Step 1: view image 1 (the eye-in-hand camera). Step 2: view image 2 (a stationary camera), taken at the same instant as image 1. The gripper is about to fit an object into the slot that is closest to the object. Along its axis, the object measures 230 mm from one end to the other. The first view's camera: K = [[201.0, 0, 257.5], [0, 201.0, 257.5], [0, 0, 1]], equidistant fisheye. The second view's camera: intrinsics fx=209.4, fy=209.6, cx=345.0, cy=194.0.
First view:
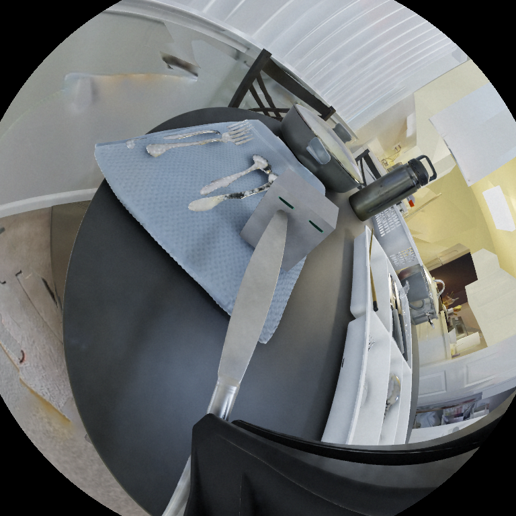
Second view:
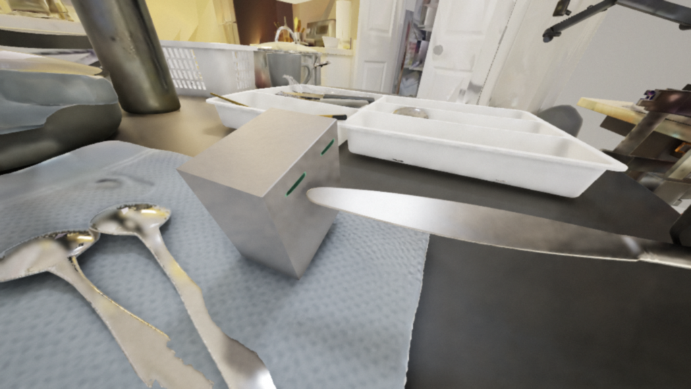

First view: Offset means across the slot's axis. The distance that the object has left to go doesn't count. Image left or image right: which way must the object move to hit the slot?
Image right

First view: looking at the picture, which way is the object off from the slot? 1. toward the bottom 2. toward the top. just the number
1

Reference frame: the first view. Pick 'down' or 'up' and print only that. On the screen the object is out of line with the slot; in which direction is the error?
down

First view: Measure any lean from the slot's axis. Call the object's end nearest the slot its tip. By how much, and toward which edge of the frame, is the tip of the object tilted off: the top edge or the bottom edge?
9° toward the top edge

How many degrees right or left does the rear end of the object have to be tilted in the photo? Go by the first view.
8° left.

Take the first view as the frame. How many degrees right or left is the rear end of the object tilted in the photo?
8° right.
